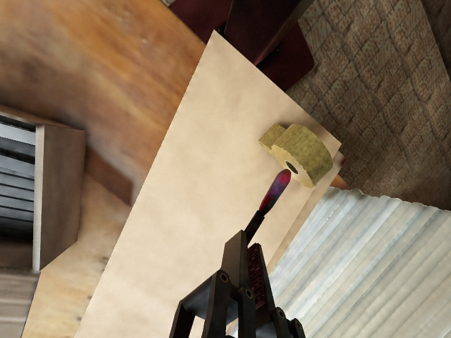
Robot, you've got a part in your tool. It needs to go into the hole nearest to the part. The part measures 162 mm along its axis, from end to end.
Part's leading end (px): (287,171)
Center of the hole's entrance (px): (291,167)
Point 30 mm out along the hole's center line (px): (273,186)
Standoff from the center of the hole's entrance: 6.8 mm
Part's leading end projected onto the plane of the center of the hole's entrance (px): (291,167)
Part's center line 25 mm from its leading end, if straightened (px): (272,187)
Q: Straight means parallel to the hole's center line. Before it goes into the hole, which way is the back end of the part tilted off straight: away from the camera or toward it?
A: The back end is tilted 24° toward the camera.
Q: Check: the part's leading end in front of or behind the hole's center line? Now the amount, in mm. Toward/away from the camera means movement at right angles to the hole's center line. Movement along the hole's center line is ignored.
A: Can't tell exactly from this view: probably between 16.0 mm in front and 3.0 mm behind. I'd look again from closer, or from another side.
